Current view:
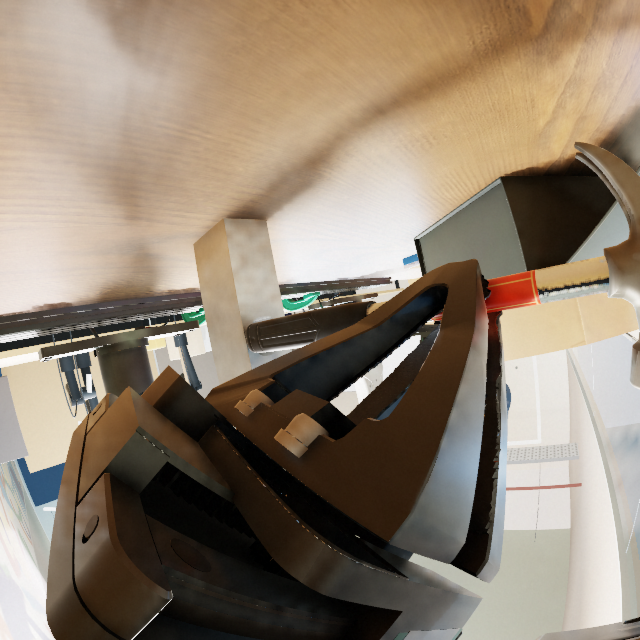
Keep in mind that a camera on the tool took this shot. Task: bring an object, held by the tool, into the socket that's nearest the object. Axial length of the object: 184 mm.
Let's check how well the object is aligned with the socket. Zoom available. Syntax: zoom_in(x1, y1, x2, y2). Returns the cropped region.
zoom_in(220, 270, 370, 420)
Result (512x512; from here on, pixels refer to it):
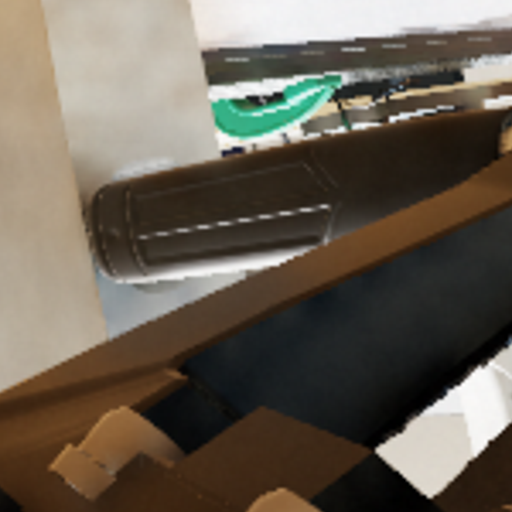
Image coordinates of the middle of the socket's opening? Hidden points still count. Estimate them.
(158, 225)
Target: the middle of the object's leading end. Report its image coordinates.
(112, 233)
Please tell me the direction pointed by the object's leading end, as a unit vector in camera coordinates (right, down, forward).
[-0.69, 0.14, 0.71]
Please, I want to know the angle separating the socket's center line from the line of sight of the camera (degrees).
34 degrees
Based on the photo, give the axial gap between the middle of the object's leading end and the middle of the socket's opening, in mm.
0 mm
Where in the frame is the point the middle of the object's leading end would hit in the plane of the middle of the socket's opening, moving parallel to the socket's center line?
(112, 234)
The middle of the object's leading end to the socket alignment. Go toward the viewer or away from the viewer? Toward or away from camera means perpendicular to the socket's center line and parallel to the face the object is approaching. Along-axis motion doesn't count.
Away
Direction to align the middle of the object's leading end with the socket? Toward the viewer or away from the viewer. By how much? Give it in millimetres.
Away, 9 mm
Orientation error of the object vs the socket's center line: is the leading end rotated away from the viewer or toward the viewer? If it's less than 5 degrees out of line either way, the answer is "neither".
neither
